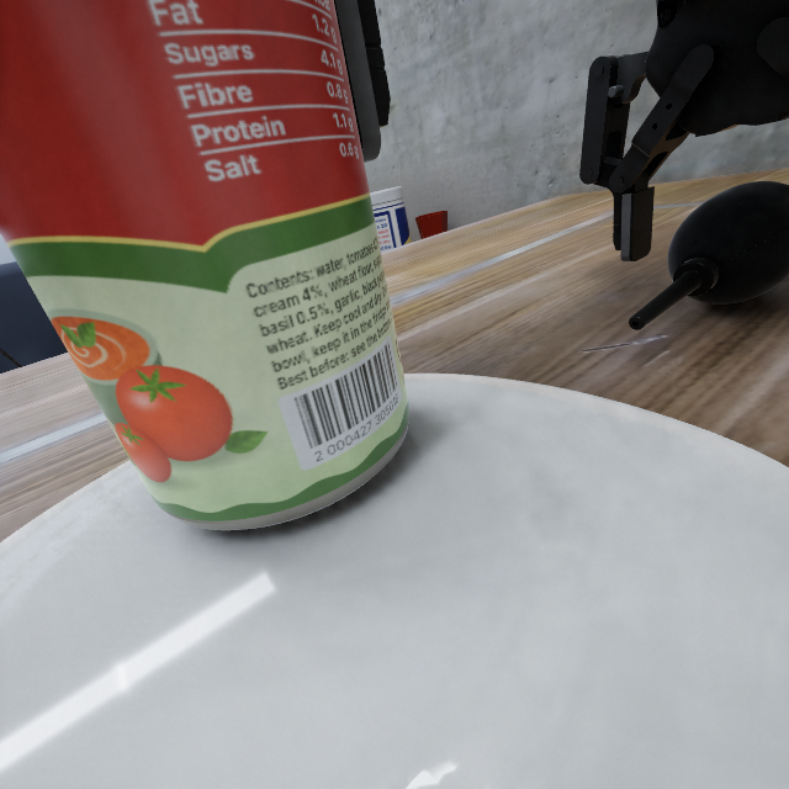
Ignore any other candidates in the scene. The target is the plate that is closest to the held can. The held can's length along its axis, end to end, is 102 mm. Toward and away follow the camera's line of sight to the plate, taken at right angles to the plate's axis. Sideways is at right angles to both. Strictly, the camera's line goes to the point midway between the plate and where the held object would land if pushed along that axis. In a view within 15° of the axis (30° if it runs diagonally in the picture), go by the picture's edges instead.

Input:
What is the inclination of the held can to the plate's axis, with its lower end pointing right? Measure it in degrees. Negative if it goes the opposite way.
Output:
-0.8

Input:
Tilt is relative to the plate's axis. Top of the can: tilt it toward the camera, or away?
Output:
Away

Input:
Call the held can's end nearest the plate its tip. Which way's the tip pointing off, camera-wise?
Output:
Away from the camera.

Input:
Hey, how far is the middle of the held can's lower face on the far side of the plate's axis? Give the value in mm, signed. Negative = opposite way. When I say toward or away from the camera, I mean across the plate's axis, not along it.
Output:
22.4

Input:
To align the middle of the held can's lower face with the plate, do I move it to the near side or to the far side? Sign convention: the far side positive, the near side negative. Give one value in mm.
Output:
-22.4

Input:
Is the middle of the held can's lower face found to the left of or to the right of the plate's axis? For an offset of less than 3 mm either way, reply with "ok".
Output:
Right
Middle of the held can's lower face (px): x=289, y=443
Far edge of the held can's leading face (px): x=267, y=399
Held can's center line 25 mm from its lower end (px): x=259, y=357
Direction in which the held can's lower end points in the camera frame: [0.18, 0.87, 0.46]
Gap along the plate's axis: 3.8 mm
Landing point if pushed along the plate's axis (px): x=293, y=455
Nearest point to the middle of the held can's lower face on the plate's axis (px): x=261, y=507
